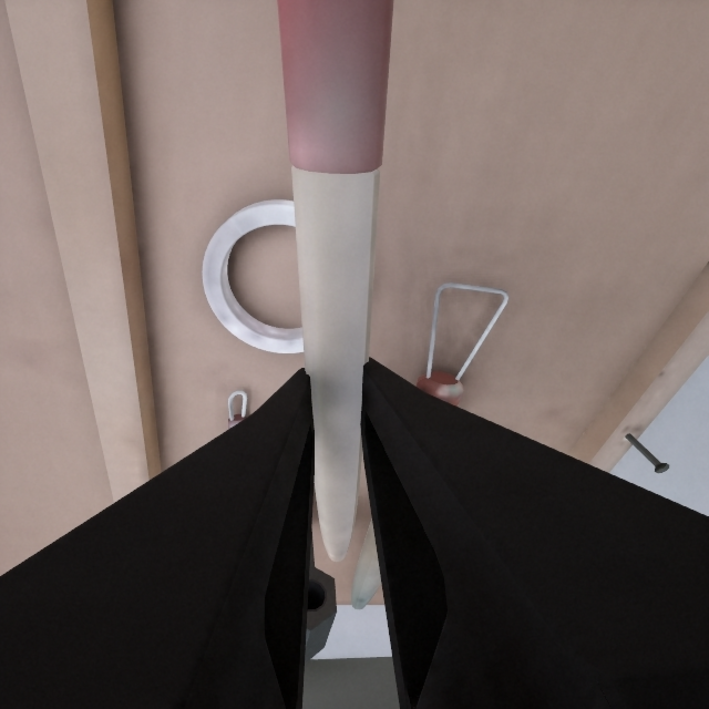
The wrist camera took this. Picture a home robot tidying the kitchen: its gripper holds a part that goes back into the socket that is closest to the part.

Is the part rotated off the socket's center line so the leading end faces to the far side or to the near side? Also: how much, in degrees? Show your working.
If it were straight, the part would be seen about 30° from end-on
It's seen about 21° from end-on
Its back end leans 30 - 21 = 9° to the near side, so its leading end points to the far side
=> Far side, 9°
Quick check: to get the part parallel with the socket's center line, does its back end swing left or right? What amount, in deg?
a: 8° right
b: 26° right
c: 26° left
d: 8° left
a
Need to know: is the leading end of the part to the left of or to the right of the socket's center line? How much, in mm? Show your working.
Leading end at (337, 555), socket at (309, 594)
Gap along the axis ≈ 35.4 mm
Pushed straight in, it lands at (324, 596)
Its miss has a component of 14.7 px right
Scale that way ≈ 2.09 px/mm
Offset = 14.7 / 2.09 = 7.0 mm
=> Right, 7.0 mm
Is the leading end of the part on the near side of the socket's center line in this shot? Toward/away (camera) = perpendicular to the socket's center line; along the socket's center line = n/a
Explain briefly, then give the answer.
Leading end at (337, 555), socket at (309, 594)
Gap along the axis ≈ 35.4 mm
Pushed straight in, it lands at (324, 596)
Its miss has a component of 3.7 px to the far side
Scale that way ≈ 2.29 px/mm
Offset = 3.7 / 2.29 = 1.6 mm
=> No
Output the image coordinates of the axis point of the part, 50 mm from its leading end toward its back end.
(336, 494)
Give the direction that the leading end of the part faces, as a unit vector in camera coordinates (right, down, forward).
[-0.03, 0.78, 0.63]
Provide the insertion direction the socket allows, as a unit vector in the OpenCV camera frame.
[-0.19, 0.84, 0.50]
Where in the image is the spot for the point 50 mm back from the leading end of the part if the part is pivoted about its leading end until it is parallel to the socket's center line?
(360, 477)
